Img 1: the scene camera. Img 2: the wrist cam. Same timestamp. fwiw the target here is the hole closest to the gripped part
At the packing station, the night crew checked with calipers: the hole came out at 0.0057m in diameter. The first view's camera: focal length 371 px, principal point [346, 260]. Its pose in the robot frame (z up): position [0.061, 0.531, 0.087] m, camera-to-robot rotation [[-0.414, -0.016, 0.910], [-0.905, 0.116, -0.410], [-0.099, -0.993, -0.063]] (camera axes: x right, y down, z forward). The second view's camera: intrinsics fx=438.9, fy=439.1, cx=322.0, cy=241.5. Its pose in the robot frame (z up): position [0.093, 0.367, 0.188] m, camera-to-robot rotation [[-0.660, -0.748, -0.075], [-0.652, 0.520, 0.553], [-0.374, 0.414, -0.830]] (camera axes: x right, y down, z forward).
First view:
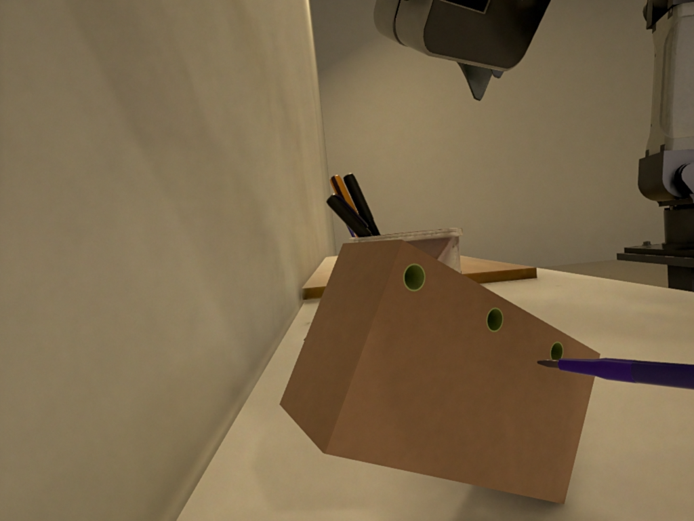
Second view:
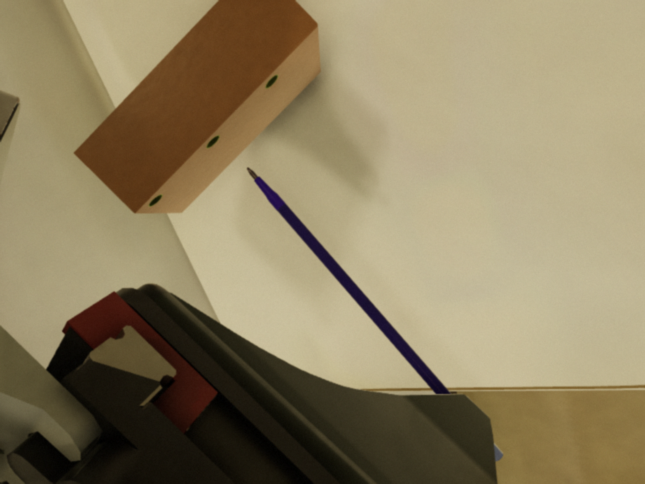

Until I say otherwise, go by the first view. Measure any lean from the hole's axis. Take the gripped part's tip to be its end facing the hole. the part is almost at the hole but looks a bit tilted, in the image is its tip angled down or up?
its tip is angled down.
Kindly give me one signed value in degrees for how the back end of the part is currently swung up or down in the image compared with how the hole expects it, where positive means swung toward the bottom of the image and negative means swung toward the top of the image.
-9°
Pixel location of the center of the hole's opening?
[494, 319]
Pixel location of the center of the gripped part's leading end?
[538, 362]
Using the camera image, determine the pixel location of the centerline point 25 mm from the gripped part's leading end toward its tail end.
[674, 375]
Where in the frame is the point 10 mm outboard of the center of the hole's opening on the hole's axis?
[529, 326]
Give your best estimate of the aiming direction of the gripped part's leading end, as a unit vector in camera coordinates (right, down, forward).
[-0.48, 0.15, 0.87]
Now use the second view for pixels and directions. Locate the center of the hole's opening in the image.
[213, 141]
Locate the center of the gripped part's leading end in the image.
[247, 167]
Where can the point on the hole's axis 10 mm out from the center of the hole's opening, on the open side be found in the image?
[233, 162]
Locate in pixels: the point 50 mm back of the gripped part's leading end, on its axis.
[337, 271]
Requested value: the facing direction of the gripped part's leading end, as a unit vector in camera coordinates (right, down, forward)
[-0.65, -0.75, 0.11]
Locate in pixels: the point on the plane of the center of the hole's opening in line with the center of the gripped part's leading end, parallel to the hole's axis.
[221, 141]
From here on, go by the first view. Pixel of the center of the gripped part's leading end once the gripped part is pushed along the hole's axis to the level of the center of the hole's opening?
[490, 349]
